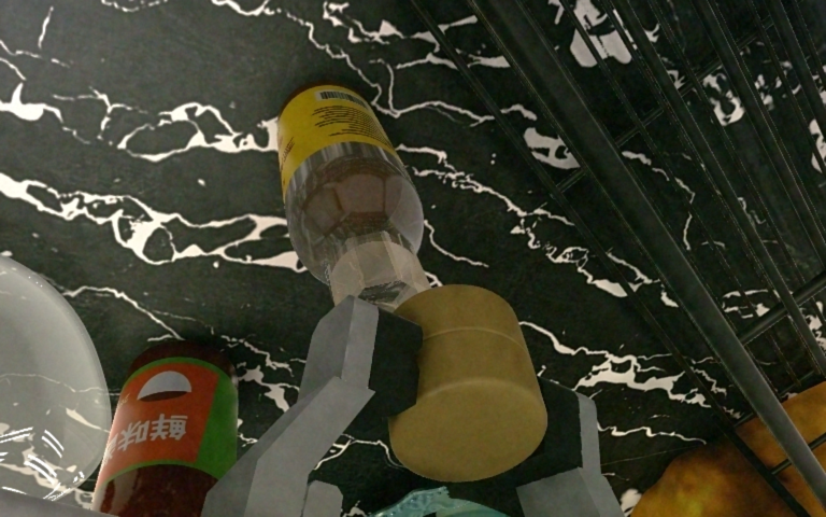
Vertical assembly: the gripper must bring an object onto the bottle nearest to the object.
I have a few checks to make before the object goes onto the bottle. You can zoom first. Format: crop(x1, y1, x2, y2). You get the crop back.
crop(300, 207, 610, 517)
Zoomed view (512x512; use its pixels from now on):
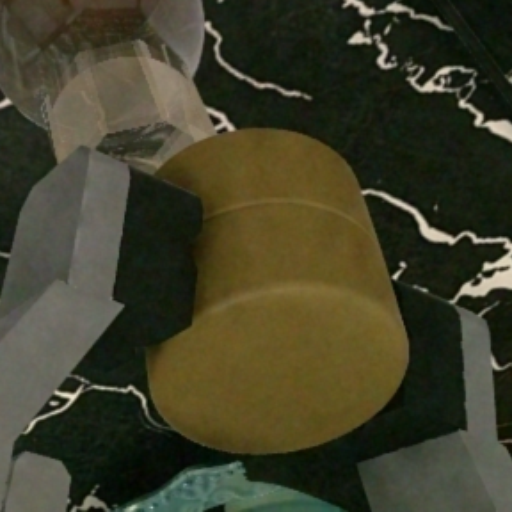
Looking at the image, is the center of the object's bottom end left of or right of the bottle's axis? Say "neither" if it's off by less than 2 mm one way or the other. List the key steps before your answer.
Leading end at x=246, y=214, bottle at x=145, y=187
Gap along the axis ≈ 13.7 mm
Pushed straight on, it lands at x=222, y=158
Its miss has a component of 81.3 px right
Scale that way ≈ 7.22 px/mm
Offset = 81.3 / 7.22 = 11.3 mm
=> right
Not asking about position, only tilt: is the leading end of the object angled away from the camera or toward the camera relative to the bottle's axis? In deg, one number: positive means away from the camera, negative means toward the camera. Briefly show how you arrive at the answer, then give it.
Leading end at x=246, y=214
20 mm back along its center line: x=272, y=335
If it were straight, that would be at x=291, y=314
The difference has a component of 15.4 px away from the camera
At about 6.59 px/mm, that's 15.4 / 6.59 = 2.3 mm
Its back end leans asin(2.3 / 20) = 7° that way, so its leading end points toward the camera
=> -7
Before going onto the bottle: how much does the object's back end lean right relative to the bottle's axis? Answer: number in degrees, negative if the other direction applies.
-8
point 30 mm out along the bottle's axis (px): x=191, y=328
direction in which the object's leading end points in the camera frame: [-0.10, -0.60, 0.79]
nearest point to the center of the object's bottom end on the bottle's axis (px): x=164, y=245
